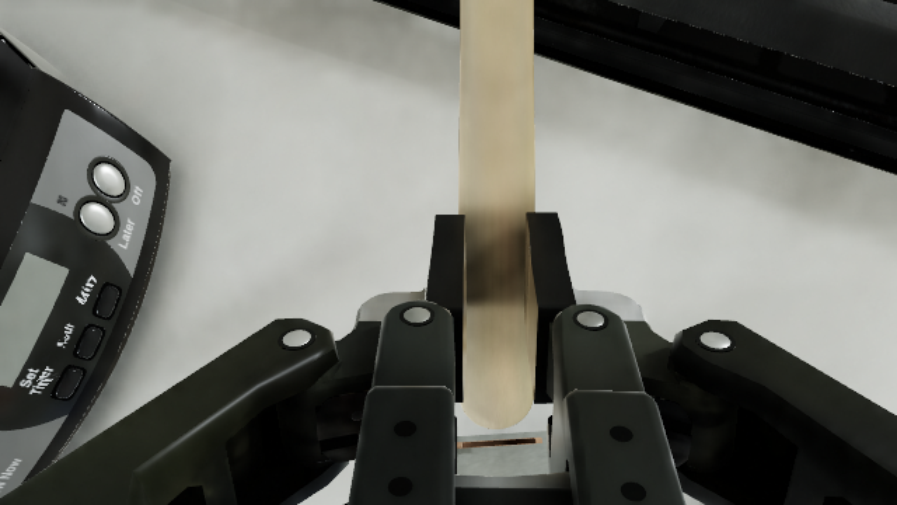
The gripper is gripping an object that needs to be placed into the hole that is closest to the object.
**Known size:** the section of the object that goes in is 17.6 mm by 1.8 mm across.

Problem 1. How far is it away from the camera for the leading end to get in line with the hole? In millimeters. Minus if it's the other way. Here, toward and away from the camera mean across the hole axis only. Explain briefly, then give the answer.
Leading end at (496, 428), hole at (498, 442)
Gap along the axis ≈ 6.8 mm
Pushed straight in, it lands at (498, 453)
Its miss has a component of 10.7 px towards the camera
Scale that way ≈ 2.05 px/mm
Offset = 10.7 / 2.05 = 5.2 mm
Answer: +5.2
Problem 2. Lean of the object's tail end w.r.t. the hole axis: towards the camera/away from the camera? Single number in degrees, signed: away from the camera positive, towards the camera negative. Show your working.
Leading end at (496, 428)
50 mm back along its center line: (496, 224)
If it were straight, that would be at (480, 224)
The difference has a component of 0.9 px towards the camera
At about 0.9 px/mm, that's 0.9 / 0.9 = 1.0 mm
Its tail end leans asin(1.0 / 50) = 1° that way, so its leading end points away from the camera
Answer: -1
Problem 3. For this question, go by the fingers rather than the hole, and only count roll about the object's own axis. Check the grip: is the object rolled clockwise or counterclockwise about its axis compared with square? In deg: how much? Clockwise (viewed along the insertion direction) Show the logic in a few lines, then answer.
Across its leading end, its midline runs from (475, 428) to (516, 427)
Square in the fingers, that would run from (475, 427) to (516, 428)
So it's rolled about 2° counterclockwise
Answer: Counterclockwise, 2 degrees
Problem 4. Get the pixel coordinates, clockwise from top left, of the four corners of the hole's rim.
(461, 442), (535, 438), (536, 443), (461, 447)
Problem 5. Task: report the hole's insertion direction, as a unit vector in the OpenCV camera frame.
[0.09, 0.97, 0.23]
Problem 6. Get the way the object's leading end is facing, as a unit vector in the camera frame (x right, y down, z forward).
[0.01, 0.97, 0.26]
